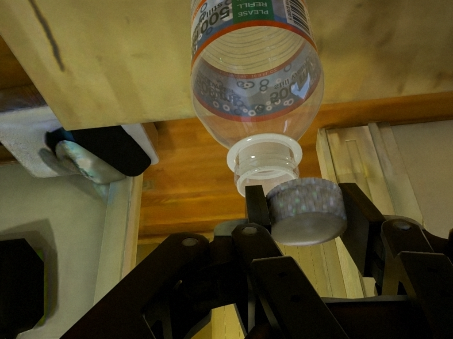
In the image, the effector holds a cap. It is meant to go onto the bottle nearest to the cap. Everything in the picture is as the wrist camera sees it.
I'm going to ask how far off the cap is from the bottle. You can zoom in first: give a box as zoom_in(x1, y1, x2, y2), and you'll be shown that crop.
zoom_in(190, 80, 380, 270)
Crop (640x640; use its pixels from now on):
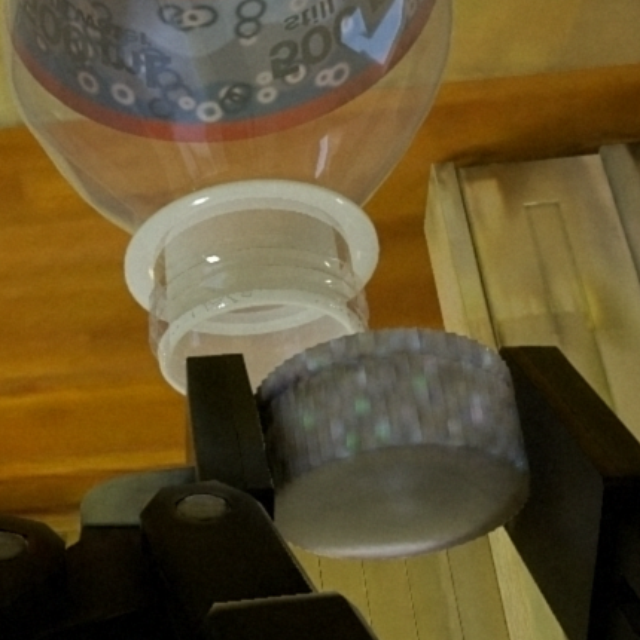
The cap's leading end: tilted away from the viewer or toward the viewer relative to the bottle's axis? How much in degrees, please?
0°
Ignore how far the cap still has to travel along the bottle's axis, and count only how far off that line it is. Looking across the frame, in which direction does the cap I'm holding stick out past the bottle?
To the right.
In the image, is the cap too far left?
No
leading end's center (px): [379, 396]
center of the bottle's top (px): [262, 357]
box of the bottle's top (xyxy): [158, 299, 366, 408]
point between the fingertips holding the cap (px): [367, 423]
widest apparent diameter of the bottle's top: 209 px
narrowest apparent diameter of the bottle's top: 108 px
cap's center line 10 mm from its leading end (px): [391, 471]
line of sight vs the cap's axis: 60°
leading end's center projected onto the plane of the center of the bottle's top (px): [371, 352]
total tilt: 0°
